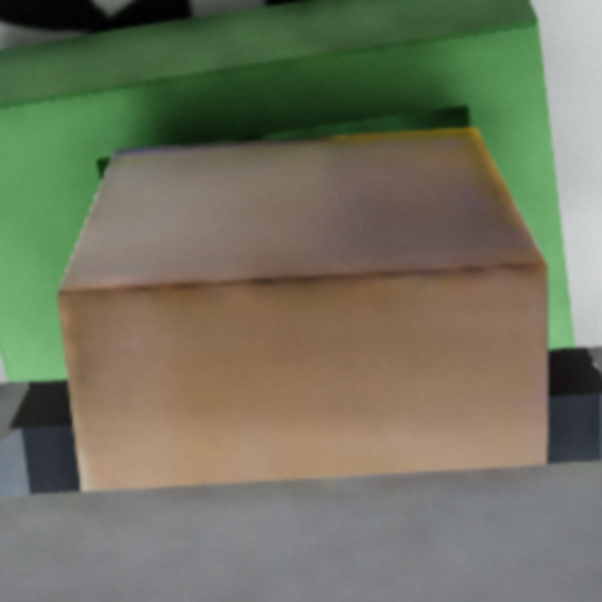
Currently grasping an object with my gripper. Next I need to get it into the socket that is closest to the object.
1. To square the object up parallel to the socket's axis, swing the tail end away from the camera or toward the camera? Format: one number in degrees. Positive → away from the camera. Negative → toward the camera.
4

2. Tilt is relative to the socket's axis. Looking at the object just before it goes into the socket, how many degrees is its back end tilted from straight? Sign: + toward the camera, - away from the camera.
+4°

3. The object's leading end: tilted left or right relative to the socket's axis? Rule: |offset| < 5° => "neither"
neither

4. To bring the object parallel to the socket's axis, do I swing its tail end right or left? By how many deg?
4° left

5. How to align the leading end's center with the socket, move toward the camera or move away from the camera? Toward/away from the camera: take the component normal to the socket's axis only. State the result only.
away

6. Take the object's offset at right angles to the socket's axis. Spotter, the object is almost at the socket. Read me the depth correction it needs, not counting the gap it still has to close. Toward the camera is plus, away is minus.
-3 mm

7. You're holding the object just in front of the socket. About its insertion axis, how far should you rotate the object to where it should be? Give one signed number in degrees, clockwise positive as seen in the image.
-7°

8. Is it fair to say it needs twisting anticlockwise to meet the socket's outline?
Yes

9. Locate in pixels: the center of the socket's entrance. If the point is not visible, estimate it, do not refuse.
(310, 300)

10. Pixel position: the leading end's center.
(304, 304)

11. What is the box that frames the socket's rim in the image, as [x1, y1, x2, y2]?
[95, 104, 513, 471]

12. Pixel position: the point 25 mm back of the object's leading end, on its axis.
(308, 373)

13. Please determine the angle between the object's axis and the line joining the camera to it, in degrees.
24

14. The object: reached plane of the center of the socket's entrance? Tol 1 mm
no

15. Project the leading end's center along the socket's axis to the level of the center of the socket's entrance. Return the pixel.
(306, 286)
